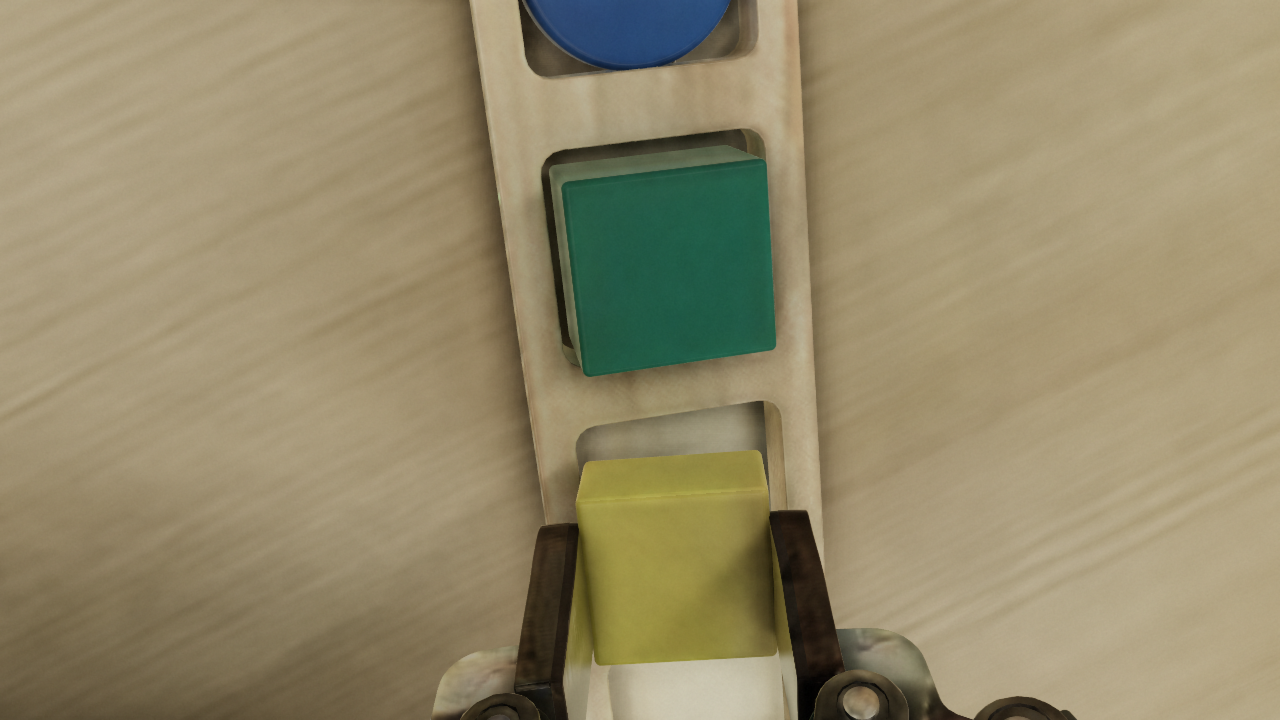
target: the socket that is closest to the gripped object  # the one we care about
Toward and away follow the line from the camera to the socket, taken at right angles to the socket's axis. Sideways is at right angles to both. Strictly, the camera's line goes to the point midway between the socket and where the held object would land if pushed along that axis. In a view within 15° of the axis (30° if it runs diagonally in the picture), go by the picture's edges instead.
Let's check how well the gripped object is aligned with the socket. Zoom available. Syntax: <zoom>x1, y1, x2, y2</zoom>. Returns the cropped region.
<zoom>460, 270, 910, 720</zoom>
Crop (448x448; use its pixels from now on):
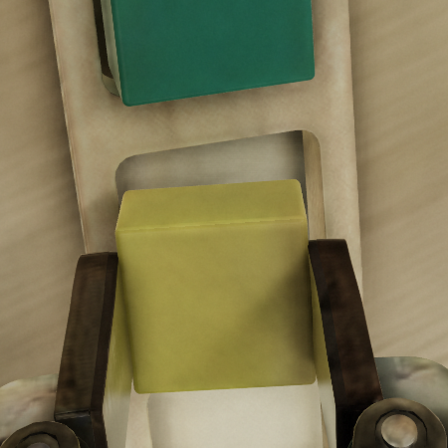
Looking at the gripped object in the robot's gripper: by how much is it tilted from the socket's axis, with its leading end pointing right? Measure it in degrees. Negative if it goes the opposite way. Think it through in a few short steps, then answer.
Leading end at [217, 262]
10 mm back along its center line: [217, 289]
If it were straight, that would be at [229, 289]
The difference has a component of 11.1 px left
At about 5.73 px/mm, that's 11.1 / 5.73 = 1.9 mm
Its rear end leans asin(1.9 / 10) = 11° that way, so its leading end points right
Answer: +11
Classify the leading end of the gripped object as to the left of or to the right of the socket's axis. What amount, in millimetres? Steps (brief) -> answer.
Leading end at [217, 262], socket at [226, 235]
Gap along the axis ≈ 10.2 mm
Pushed straight in, it lands at [206, 238]
Its miss has a component of 18.9 px left
Scale that way ≈ 5.15 px/mm
Offset = 18.9 / 5.15 = 3.7 mm
Answer: left, 3.7 mm
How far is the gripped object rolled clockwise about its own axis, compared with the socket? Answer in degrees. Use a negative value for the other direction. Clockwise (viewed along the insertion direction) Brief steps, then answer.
Across its leading end, its midline runs from [132, 268] to [304, 257]
Matched to the socket, that would run from [132, 269] to [304, 256]
So it's rolled about 1° clockwise
Answer: +1
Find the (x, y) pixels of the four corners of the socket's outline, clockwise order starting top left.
[112, 158], [319, 125], [330, 305], [136, 340]
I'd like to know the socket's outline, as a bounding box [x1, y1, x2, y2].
[112, 125, 330, 340]
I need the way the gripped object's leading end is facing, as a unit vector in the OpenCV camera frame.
[0.04, -0.31, 0.95]
